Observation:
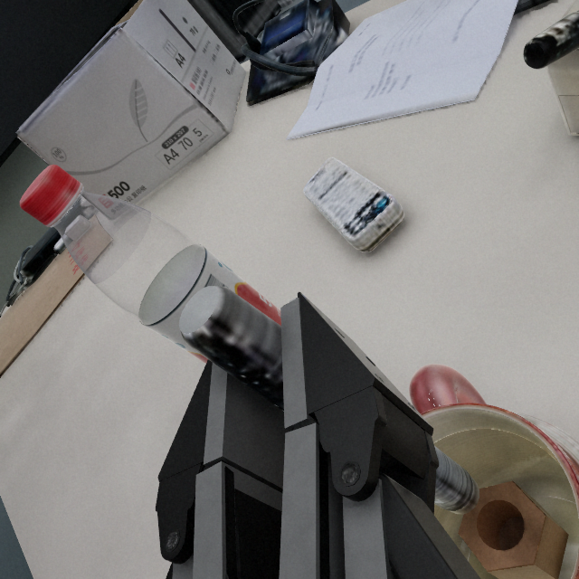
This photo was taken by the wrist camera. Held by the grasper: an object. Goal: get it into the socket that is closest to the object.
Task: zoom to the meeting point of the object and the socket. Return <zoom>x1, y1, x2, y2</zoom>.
<zoom>420, 420, 560, 560</zoom>
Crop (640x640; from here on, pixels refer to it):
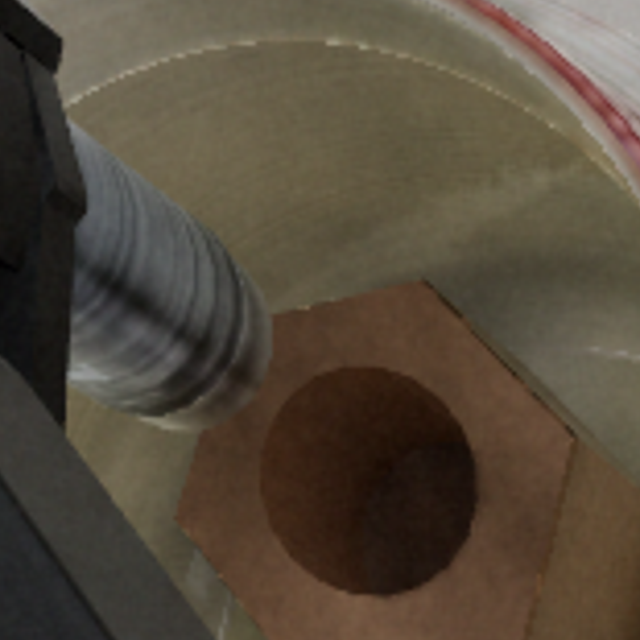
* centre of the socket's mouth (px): (365, 478)
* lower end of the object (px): (192, 342)
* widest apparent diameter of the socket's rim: 233 px
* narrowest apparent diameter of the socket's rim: 213 px
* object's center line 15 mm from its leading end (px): (116, 288)
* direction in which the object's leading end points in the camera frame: [0.62, 0.53, 0.57]

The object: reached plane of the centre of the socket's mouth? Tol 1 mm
no
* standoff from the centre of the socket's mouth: 22.9 mm
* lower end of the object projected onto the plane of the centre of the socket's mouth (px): (304, 423)

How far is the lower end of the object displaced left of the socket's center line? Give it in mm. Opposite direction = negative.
4.1

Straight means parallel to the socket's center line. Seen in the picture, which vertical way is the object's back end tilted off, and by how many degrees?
Down, 2°

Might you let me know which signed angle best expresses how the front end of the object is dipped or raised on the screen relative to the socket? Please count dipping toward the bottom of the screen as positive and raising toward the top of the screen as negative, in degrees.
-2°

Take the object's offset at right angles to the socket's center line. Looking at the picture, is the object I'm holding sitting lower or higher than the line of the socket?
higher

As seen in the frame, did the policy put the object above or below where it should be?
Above

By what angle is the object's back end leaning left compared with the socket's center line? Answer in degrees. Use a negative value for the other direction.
-1

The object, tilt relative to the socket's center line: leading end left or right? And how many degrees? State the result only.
left, 1°
